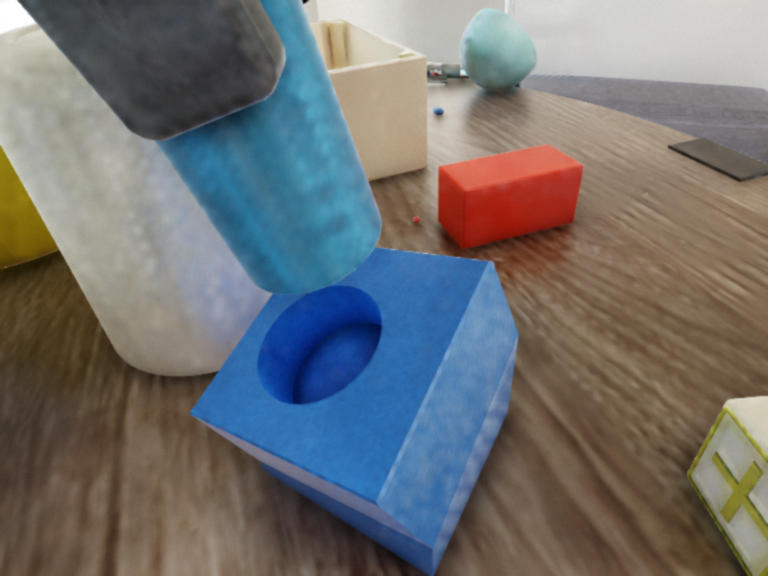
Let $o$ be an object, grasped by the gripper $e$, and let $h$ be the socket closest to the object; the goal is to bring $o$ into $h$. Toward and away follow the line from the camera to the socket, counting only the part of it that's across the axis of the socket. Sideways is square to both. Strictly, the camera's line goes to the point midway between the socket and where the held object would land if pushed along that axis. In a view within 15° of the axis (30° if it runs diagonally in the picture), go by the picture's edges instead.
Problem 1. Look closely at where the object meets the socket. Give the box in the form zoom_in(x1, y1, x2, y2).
zoom_in(150, 80, 560, 490)
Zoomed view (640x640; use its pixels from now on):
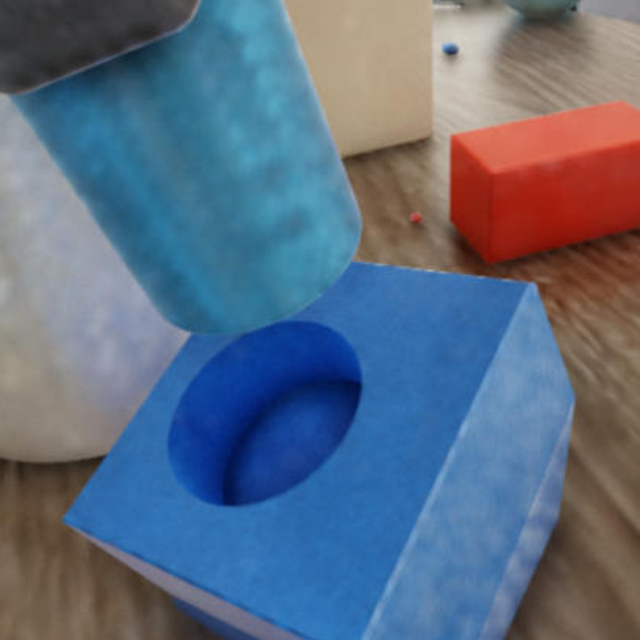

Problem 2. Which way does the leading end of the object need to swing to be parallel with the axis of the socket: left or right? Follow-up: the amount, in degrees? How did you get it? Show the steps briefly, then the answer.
Leading end at (256, 253)
30 mm back along its center line: (148, 45)
If it were straight, that would be at (119, 59)
The difference has a component of 30.8 px right
At about 9.56 px/mm, that's 30.8 / 9.56 = 3.2 mm
Its rear end leans asin(3.2 / 30) = 6° that way, so its leading end points left
Answer: right, 6°

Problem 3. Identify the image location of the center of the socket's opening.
(261, 406)

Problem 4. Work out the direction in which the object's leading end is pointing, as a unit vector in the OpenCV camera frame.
[0.28, 0.66, 0.70]

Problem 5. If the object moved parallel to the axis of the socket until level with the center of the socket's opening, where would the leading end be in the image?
(328, 355)
